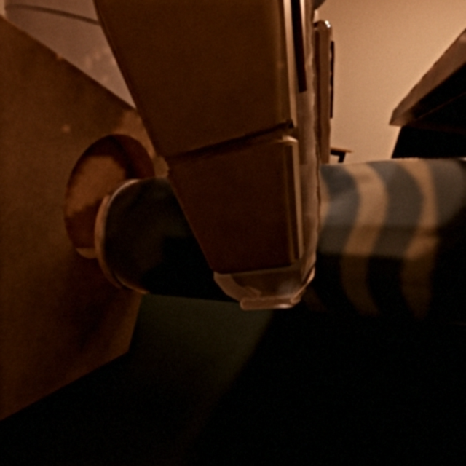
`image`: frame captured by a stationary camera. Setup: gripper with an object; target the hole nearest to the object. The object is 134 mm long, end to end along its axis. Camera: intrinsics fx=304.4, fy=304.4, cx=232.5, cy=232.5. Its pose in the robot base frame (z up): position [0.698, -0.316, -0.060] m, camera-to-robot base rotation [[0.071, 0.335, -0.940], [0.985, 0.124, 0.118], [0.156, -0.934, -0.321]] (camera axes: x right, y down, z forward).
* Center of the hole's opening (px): [118, 199]
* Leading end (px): [137, 235]
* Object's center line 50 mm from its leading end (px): [238, 237]
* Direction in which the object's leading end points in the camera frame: [-0.93, -0.01, 0.36]
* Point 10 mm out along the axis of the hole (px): [137, 205]
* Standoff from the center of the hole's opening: 6.8 mm
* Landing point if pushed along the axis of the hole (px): [125, 231]
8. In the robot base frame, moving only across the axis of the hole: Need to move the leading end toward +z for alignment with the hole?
Yes
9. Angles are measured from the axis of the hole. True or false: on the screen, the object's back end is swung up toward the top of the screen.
True
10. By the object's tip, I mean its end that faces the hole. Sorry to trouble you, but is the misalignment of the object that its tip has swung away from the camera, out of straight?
Yes
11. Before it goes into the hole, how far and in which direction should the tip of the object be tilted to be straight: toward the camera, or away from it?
5° toward the camera
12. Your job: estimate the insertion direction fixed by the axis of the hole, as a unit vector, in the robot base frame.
[-0.43, -0.90, 0.00]
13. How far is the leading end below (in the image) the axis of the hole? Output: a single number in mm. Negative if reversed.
12.9
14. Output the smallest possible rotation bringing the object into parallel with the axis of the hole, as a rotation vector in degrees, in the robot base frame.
[-13, 6, -1]
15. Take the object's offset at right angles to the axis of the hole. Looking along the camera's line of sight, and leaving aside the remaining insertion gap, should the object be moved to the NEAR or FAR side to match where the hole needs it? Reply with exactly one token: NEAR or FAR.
NEAR
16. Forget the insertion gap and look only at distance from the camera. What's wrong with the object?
Too far from the camera.
